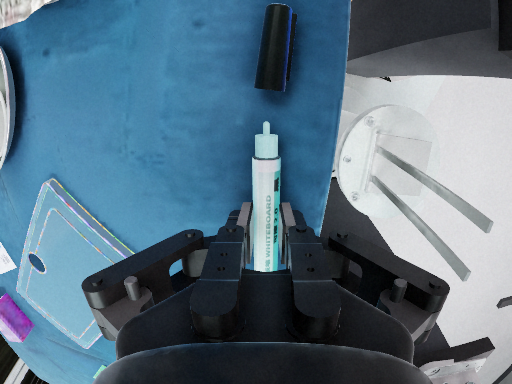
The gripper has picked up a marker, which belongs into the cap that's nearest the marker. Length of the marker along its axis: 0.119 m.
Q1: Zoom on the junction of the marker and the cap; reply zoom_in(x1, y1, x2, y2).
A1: zoom_in(200, 40, 370, 210)
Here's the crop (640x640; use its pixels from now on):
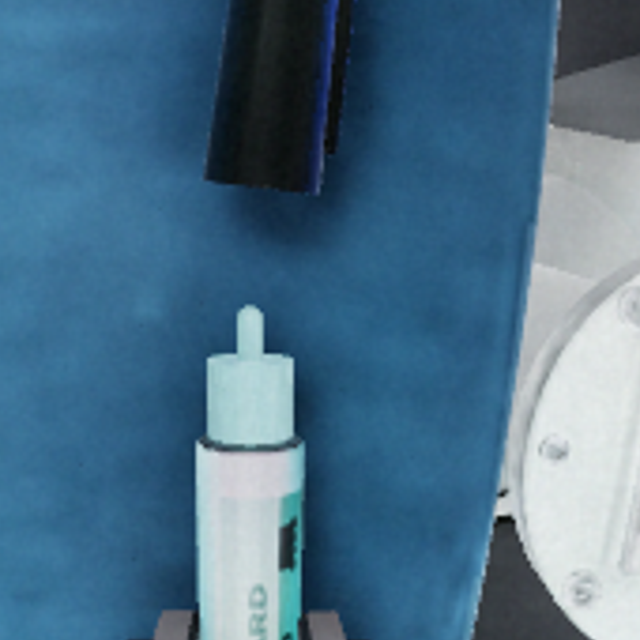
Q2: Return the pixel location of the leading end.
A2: (249, 306)
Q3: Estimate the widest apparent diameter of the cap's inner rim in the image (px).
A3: 100
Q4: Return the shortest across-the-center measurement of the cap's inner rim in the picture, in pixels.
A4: 1
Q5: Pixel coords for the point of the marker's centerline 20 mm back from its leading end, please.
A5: (250, 440)
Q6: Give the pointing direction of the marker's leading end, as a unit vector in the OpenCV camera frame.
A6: [-0.01, -0.93, -0.36]
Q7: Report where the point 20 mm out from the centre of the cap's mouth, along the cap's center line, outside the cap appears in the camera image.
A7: (244, 326)
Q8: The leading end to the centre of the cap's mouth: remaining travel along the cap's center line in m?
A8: 0.017 m
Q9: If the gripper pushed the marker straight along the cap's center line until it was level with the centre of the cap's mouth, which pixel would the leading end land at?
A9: (264, 188)
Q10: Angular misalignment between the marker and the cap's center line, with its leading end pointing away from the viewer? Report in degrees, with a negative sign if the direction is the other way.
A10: 1
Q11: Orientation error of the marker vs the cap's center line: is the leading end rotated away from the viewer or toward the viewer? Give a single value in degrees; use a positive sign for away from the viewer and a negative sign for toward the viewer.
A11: 1
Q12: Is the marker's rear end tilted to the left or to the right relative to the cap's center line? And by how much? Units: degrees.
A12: 7° right
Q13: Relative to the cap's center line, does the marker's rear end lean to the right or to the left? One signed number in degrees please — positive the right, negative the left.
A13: 7
